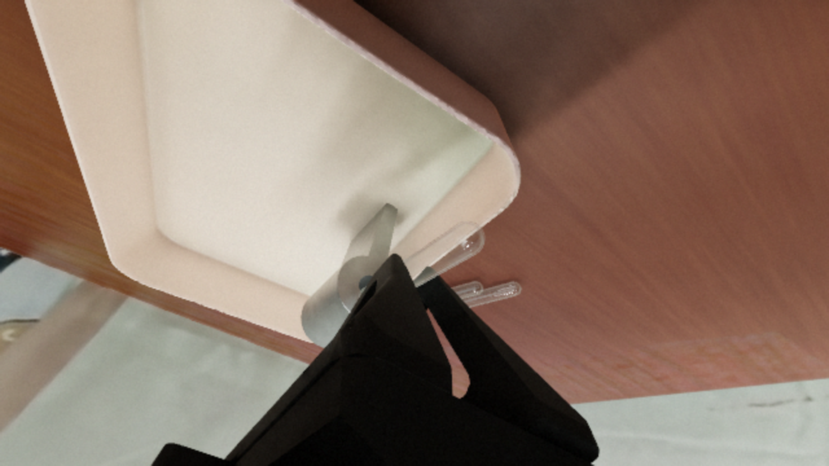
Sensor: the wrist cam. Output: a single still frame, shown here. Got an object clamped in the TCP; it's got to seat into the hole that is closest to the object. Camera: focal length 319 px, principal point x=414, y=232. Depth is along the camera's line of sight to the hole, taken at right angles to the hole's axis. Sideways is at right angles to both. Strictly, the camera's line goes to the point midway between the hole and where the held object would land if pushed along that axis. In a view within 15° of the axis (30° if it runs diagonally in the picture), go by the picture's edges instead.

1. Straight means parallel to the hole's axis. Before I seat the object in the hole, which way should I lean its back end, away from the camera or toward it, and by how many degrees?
Away from the camera, by 4 degrees.

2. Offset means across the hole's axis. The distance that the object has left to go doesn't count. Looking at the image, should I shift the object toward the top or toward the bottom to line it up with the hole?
Shift it toward the top of the image.

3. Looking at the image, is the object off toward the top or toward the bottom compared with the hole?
It's off toward the bottom of the image.

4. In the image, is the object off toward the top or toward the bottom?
Bottom

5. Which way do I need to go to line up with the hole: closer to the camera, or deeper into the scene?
Deeper into the scene.

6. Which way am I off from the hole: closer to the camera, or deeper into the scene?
Closer to the camera.

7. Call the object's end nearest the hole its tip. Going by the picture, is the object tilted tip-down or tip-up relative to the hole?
tip-up

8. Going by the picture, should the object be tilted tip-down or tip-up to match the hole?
tip-down

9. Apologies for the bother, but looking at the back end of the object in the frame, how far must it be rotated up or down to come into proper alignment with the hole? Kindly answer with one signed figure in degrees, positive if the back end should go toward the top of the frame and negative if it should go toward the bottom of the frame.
+2°
